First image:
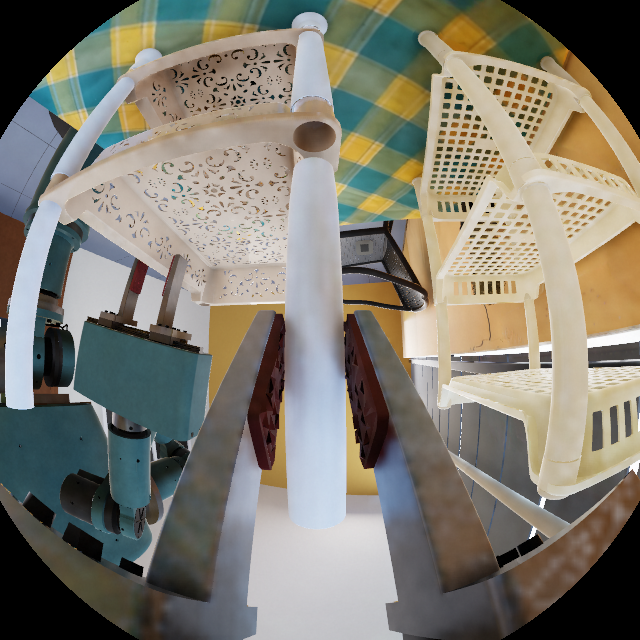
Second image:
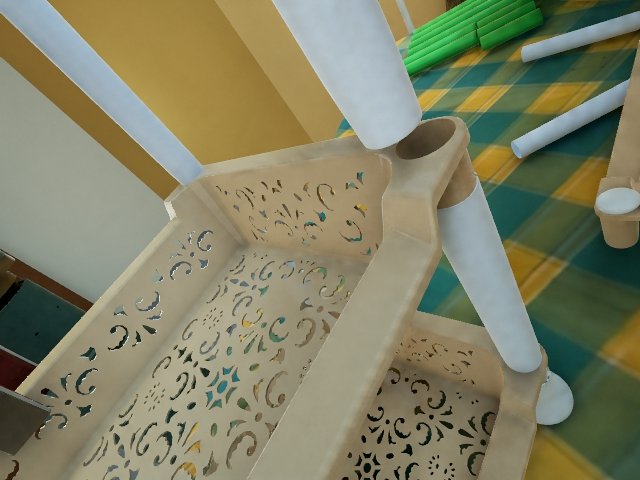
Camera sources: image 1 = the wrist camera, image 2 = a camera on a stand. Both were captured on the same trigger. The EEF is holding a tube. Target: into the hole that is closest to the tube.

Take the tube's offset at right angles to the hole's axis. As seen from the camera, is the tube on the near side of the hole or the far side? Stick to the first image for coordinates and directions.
far

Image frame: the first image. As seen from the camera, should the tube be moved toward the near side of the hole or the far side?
near

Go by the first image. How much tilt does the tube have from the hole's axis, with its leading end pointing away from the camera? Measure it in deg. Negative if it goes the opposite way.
1

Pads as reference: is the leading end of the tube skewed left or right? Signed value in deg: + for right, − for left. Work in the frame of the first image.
0
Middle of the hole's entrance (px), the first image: (314, 137)
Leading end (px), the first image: (313, 170)
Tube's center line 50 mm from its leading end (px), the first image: (313, 294)
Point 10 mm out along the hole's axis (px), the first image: (314, 153)
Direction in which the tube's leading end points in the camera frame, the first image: [-0.01, -0.98, 0.18]
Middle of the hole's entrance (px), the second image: (424, 139)
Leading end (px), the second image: (392, 129)
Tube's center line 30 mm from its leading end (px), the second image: (325, 1)
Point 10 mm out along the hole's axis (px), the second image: (409, 106)
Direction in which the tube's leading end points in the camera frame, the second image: [0.54, 0.64, 0.54]
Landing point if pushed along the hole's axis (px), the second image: (409, 161)
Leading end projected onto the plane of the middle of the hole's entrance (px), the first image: (313, 153)
